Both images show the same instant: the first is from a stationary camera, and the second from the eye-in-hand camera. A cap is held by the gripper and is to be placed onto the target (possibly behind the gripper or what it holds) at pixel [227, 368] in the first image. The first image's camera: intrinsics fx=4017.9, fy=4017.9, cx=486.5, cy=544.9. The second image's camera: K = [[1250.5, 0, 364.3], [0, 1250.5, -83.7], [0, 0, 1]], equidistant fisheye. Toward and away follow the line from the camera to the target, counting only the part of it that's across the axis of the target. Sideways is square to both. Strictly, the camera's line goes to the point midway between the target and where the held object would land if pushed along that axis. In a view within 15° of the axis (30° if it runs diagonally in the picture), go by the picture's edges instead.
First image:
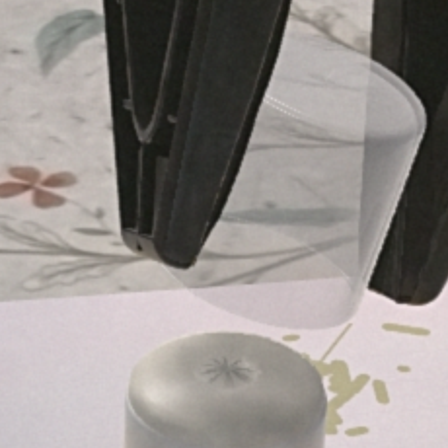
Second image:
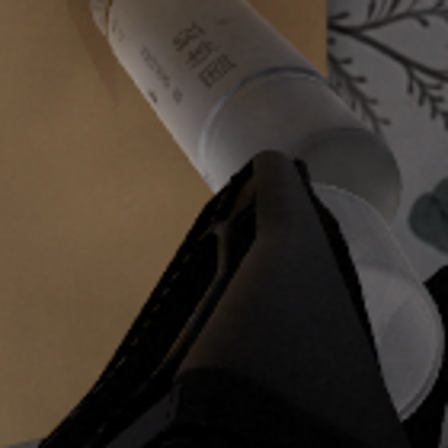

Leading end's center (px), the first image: (253, 270)
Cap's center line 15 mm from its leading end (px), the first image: (294, 158)
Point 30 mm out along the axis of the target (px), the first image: (238, 142)
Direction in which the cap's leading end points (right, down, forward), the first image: [-0.35, 0.82, 0.46]
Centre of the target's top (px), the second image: (339, 212)
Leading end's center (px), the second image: (304, 272)
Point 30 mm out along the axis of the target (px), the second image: (443, 327)
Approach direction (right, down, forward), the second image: [-0.44, -0.29, 0.85]
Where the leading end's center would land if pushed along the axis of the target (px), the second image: (281, 244)
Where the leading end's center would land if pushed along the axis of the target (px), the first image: (250, 327)
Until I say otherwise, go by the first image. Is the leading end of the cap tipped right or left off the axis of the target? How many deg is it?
16° left
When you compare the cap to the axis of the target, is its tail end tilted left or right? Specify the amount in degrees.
16° right
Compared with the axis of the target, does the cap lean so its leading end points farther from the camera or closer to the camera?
Closer
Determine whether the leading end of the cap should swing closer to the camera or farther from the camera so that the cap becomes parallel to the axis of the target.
Farther
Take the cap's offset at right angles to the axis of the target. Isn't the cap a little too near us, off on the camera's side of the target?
No
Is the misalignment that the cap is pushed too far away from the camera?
Yes
